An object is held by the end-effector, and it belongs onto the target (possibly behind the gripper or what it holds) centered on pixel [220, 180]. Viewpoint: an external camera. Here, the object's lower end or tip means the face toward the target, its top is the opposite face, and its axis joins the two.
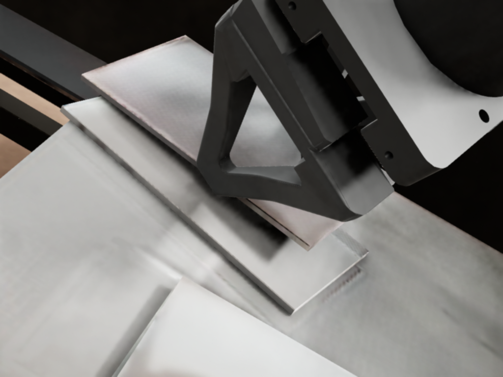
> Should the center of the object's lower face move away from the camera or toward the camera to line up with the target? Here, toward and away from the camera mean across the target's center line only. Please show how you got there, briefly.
Lower end at [237, 132], target at [220, 180]
Gap along the axis ≈ 11.8 mm
Pushed straight on, it lands at [225, 155]
Its miss has a component of 24.5 px away from the camera
Scale that way ≈ 1.3 px/mm
Offset = 24.5 / 1.3 = 18.8 mm
Answer: Toward

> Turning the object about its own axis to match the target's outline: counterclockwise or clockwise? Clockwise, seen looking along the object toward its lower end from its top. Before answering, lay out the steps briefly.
Across its lower end, its midline runs from [135, 58] to [353, 215]
Matched to the target, that would run from [133, 59] to [355, 213]
So it's rolled about 2° clockwise
Answer: Counterclockwise

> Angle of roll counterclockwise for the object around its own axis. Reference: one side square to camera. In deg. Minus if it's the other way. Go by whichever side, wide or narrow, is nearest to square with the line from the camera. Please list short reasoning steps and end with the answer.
Across its lower end, its midline runs from [135, 58] to [353, 215]
Square to the camera, that would run from [97, 88] to [376, 175]
So it's rolled about 30° clockwise
Answer: -30

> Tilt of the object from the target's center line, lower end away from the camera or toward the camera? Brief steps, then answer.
If it were straight, the object would be seen about 62° from end-on
It's seen about 54° from end-on
Its top leans 62 - 54 = 8° toward the camera, so its lower end points away from the camera
Answer: Away

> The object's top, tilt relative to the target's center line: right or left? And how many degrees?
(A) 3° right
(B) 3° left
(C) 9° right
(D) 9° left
D

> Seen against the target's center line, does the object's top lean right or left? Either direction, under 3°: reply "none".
Left
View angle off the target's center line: 59°
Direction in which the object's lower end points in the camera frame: [-0.25, 0.73, 0.63]
